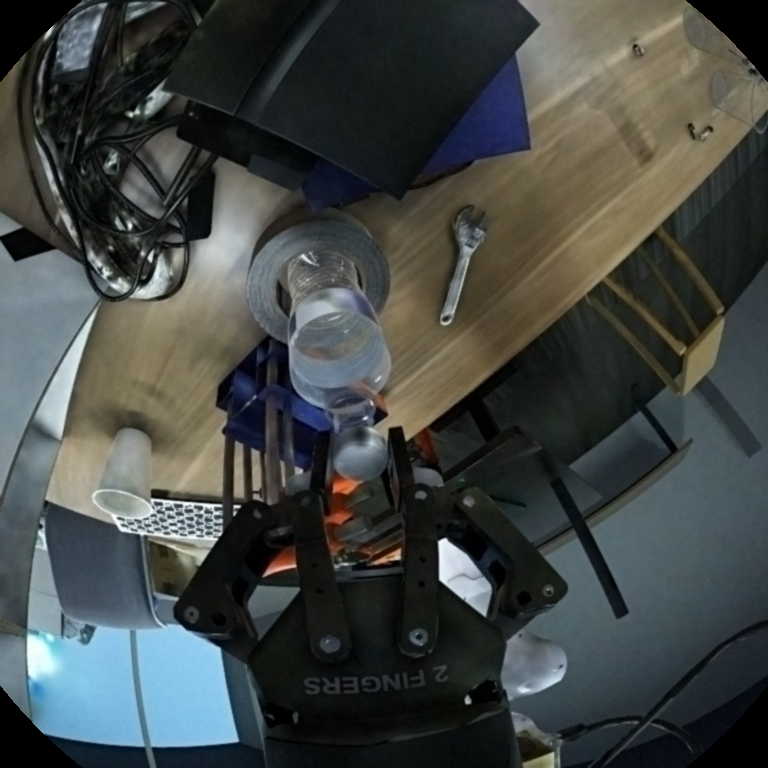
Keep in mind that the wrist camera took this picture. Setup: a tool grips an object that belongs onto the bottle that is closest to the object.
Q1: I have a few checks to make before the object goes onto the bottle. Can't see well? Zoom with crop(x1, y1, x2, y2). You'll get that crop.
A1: crop(300, 380, 400, 480)
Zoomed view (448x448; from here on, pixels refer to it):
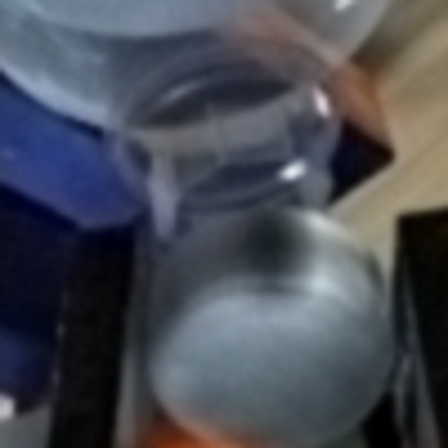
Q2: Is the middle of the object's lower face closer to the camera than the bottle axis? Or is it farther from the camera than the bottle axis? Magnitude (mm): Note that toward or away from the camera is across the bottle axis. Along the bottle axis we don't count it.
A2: Closer, 3.5 mm
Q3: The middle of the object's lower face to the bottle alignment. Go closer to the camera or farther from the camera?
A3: Farther
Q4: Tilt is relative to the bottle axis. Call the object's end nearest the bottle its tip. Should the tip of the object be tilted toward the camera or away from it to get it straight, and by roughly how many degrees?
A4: Toward the camera, 16°
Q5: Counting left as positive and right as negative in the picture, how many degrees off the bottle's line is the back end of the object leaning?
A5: 8°
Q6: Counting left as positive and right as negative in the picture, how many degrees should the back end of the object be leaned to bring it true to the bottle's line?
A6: -8°
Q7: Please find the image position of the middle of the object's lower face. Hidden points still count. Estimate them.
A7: x=268, y=301
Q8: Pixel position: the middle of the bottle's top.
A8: x=246, y=211
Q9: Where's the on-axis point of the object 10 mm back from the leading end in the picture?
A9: x=271, y=363
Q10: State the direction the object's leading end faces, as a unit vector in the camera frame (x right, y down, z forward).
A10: [-0.09, -0.51, 0.86]
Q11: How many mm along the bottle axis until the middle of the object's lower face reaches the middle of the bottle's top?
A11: 15.5 mm
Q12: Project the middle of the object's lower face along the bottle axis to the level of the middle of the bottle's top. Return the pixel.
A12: x=240, y=194
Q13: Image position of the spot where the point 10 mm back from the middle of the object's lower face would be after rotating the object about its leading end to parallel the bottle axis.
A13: x=288, y=375
